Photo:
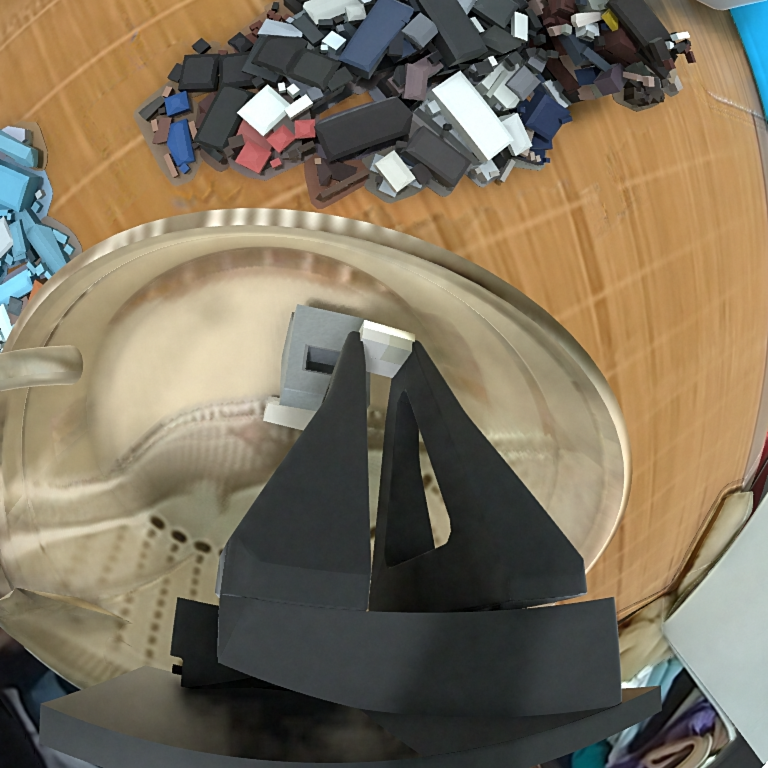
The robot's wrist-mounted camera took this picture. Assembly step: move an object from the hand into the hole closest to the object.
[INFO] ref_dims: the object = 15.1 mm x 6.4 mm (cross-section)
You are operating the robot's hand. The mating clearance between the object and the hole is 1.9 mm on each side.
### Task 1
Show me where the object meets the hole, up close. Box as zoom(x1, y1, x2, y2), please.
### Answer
zoom(250, 280, 450, 480)
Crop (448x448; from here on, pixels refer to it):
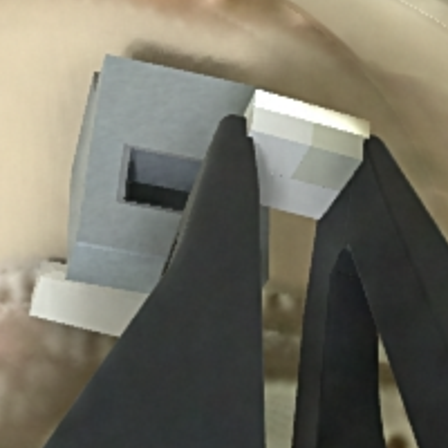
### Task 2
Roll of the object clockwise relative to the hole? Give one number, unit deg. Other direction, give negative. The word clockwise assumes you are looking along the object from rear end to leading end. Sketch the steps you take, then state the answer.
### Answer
Across its leading end, its midline runs from (220, 174) to (326, 201)
Matched to the hole, that would run from (220, 177) to (326, 197)
So it's rolled about 4° clockwise
Answer: 4
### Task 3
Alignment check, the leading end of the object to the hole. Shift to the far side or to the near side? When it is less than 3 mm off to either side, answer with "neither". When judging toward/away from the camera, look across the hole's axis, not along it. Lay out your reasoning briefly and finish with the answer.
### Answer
Leading end at (274, 188), hole at (184, 184)
Gap along the axis ≈ 21.9 mm
Pushed straight in, it lands at (228, 263)
Its miss has a component of 49.8 px to the near side
Scale that way ≈ 5.21 px/mm
Offset = 49.8 / 5.21 = 9.6 mm
Answer: Far side
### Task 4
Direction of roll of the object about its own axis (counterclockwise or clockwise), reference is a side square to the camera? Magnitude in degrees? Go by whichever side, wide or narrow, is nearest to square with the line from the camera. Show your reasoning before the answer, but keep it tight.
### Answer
Across its leading end, its midline runs from (220, 174) to (326, 201)
Square to the camera, that would run from (226, 159) to (321, 216)
So it's rolled about 21° counterclockwise
Answer: 21 degrees counterclockwise
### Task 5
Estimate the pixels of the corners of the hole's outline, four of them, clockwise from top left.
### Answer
(130, 148), (241, 170), (239, 222), (123, 200)
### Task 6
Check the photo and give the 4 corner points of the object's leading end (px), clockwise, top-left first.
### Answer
(223, 155), (327, 182), (324, 221), (217, 194)
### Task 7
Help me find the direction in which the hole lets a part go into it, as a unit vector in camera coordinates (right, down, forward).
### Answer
[-0.35, 0.50, 0.80]
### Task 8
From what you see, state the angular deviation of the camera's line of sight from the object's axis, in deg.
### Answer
36
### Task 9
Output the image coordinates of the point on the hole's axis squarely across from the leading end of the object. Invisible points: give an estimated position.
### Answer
(222, 101)
